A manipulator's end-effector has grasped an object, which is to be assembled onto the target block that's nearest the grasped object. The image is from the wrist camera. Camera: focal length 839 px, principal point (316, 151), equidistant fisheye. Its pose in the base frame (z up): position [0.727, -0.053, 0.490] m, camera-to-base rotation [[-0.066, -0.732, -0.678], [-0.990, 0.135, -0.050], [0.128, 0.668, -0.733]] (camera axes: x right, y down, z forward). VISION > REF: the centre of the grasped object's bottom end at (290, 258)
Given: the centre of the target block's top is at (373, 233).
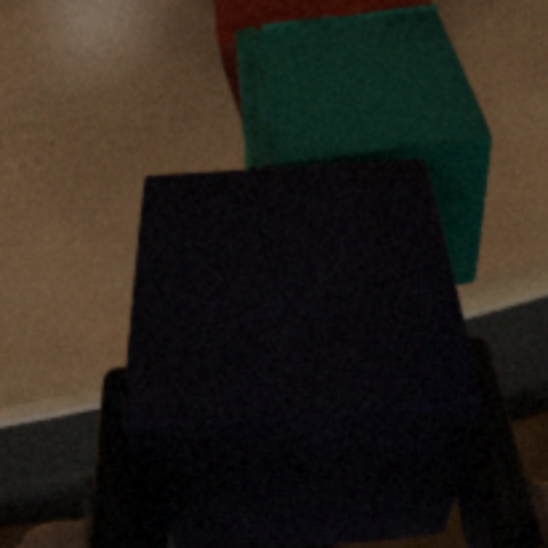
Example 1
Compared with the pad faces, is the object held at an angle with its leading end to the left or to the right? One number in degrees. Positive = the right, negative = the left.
0

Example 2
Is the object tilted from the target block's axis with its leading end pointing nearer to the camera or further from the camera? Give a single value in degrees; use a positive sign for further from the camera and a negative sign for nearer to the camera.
+1

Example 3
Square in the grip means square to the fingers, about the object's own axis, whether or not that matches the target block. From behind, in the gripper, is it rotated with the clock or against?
with

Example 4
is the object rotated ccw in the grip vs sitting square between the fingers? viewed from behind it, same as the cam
no

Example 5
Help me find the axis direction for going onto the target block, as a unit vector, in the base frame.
[0.00, 0.00, -1.00]

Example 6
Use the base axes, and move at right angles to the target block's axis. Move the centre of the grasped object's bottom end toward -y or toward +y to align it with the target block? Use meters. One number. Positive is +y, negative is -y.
-0.0170

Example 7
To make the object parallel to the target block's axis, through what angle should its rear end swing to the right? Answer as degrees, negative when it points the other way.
+3

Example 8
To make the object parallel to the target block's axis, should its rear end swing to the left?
No

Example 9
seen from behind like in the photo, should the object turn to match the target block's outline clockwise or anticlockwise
anticlockwise

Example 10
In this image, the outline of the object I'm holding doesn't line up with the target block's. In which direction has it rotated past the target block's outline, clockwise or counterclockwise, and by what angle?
Clockwise, 3°.

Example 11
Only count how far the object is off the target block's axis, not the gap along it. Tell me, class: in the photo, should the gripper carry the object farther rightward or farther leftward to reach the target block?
It should carry it farther rightward.

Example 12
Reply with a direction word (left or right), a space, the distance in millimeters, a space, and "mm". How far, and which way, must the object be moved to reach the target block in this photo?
right 16.9 mm
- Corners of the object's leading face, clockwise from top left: (144, 173), (425, 156), (408, 323), (182, 338)
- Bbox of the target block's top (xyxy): [244, 134, 494, 315]
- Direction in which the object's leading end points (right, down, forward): [-0.07, -0.67, 0.74]
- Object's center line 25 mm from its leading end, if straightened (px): (306, 364)
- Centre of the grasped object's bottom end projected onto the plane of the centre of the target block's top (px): (288, 243)
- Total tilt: 3 degrees
